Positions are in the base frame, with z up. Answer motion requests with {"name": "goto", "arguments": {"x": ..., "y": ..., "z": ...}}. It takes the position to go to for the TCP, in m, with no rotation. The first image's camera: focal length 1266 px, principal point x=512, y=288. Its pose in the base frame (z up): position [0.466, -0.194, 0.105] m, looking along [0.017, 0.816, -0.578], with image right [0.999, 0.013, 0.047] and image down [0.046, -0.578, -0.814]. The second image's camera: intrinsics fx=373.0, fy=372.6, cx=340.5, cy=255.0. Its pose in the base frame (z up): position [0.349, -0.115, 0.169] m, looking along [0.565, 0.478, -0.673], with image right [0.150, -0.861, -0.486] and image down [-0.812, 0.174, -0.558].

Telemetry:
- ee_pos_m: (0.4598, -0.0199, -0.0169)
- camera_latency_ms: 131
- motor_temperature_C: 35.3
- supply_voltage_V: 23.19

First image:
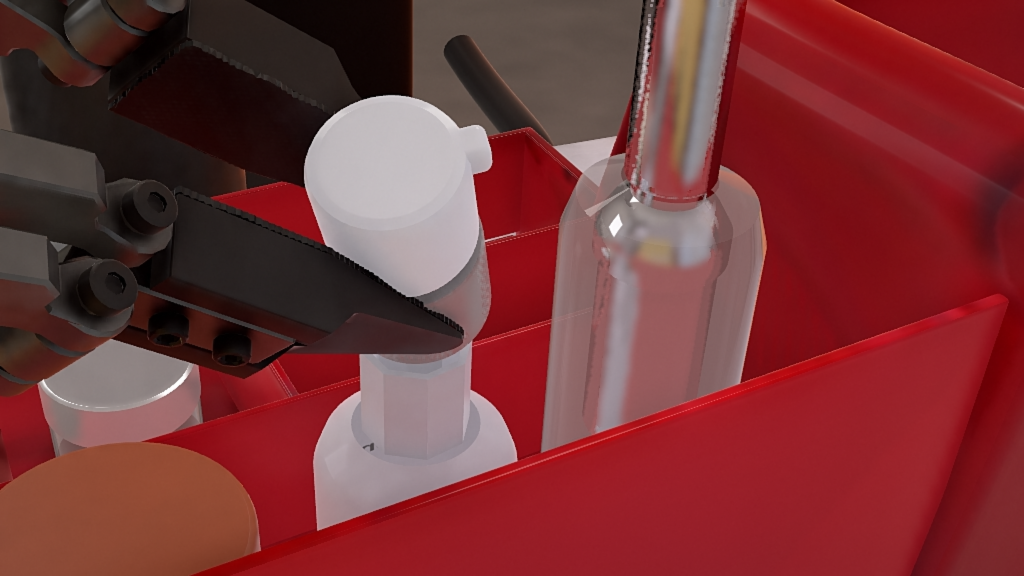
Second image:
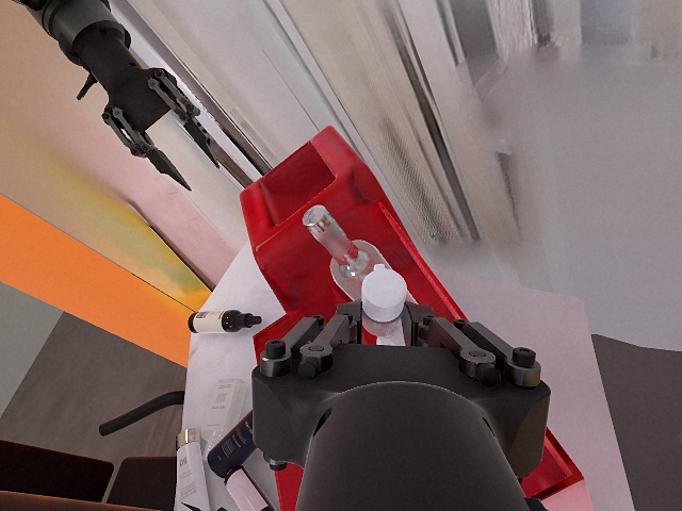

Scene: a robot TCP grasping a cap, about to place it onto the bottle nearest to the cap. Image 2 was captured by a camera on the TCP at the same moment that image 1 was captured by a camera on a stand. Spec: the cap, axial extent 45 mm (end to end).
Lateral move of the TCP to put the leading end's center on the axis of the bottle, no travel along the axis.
{"name": "goto", "arguments": {"x": 0.4593, "y": -0.0202, "z": -0.0169}}
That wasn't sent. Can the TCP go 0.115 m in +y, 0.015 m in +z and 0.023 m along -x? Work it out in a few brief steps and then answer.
Now at (0.4598, -0.0199, -0.0169)
Move by (-0.0230, 0.1150, 0.0150)
x: 0.4598 - 0.0230 = 0.4368
y: -0.0199 + 0.1150 = 0.0951
z: -0.0169 + 0.0150 = -0.0019
So: {"name": "goto", "arguments": {"x": 0.4368, "y": 0.0951, "z": -0.0019}}
